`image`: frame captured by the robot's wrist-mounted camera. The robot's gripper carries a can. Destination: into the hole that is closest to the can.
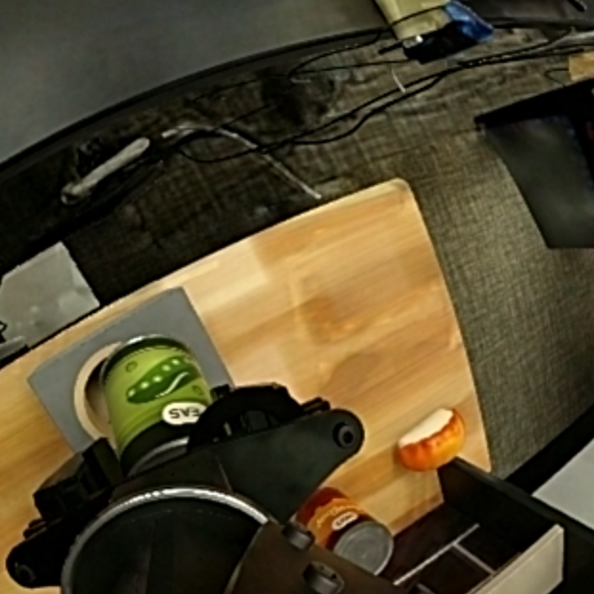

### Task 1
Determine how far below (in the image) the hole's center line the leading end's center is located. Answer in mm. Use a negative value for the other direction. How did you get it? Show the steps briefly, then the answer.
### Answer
Leading end at (148, 372), hole at (130, 397)
Gap along the axis ≈ 16.3 mm
Pushed straight in, it lands at (144, 367)
Its miss has a component of 28.8 px toward the top of the picture
Scale that way ≈ 2.06 px/mm
Offset = 28.8 / 2.06 = 14.0 mm
=> -14.0

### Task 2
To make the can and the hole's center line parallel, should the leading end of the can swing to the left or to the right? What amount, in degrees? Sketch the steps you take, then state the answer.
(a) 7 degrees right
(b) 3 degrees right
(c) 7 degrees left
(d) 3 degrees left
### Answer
Leading end at (148, 372)
30 mm back along its center line: (164, 420)
If it were straight, that would be at (156, 383)
The difference has a component of 8.6 px to the right
At about 2.54 px/mm, that's 8.6 / 2.54 = 3.4 mm
Its tail end leans asin(3.4 / 30) = 7° that way, so its leading end points to the left
=> a

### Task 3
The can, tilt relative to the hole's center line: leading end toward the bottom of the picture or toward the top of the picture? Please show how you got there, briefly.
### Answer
Leading end at (148, 372)
30 mm back along its center line: (164, 420)
If it were straight, that would be at (156, 383)
The difference has a component of 39.8 px toward the bottom of the picture
At about 2.5 px/mm, that's 39.8 / 2.5 = 15.9 mm
Its tail end leans asin(15.9 / 30) = 32° that way, so its leading end points toward the top of the picture
=> Up

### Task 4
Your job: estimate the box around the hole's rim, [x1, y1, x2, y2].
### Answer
[83, 350, 176, 442]

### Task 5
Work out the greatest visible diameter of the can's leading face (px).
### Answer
98

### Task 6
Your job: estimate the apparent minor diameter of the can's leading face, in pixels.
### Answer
72

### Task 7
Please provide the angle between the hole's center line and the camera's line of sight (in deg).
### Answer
12

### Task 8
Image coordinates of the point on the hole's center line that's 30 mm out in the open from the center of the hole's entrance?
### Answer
(135, 410)
